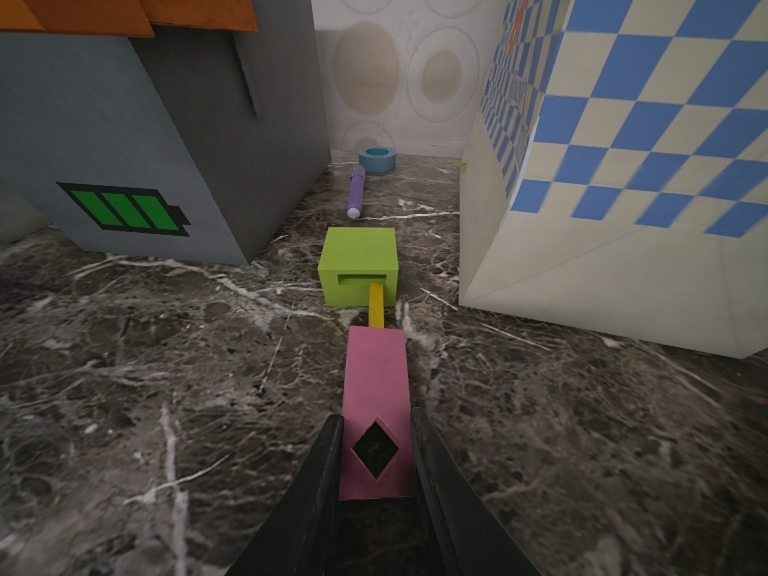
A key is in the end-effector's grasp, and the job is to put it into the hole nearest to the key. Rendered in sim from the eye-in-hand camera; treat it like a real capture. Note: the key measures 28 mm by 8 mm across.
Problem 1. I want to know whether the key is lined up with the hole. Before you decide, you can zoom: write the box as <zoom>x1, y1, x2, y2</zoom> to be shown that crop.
<zoom>250, 190, 540, 480</zoom>
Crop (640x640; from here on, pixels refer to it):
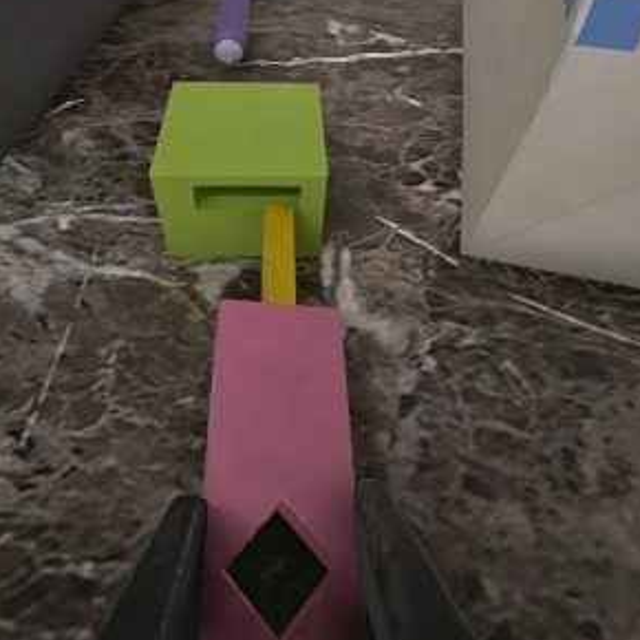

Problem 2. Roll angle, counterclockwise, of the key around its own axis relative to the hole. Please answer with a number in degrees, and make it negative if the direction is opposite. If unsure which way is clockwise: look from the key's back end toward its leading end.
-11

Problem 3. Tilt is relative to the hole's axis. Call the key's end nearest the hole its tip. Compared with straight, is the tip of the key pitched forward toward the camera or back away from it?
The tip is pitched forward toward the camera.

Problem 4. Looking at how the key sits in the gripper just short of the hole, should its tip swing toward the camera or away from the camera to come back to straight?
Its tip should swing 6° away from the camera.

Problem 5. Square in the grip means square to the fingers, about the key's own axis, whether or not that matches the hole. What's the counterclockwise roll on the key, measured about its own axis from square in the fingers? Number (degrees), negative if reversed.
-12

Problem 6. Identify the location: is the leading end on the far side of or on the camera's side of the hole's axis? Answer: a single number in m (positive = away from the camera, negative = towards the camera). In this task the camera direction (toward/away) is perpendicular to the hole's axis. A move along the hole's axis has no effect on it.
0.002
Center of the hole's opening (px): (248, 198)
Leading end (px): (278, 207)
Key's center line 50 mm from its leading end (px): (278, 392)
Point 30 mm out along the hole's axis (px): (242, 290)

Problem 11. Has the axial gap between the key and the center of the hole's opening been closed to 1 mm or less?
Yes
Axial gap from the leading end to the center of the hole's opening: 0.001 m
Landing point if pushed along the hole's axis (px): (278, 205)
